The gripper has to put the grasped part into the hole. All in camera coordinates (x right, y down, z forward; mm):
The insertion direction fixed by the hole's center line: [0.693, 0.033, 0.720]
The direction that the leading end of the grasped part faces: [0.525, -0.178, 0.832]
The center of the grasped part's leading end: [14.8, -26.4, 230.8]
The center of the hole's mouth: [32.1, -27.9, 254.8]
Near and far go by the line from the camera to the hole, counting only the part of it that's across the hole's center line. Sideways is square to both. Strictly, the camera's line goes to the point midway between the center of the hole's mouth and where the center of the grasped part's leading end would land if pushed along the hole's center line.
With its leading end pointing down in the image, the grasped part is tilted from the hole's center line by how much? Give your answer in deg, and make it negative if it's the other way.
-9.3

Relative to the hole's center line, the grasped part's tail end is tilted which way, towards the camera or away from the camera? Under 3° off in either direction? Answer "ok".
Towards

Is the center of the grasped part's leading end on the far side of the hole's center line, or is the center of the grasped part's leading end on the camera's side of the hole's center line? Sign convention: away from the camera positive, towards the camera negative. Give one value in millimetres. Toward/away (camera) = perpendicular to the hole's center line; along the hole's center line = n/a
-4.6

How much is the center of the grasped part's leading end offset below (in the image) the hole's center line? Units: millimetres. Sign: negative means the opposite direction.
+1.5
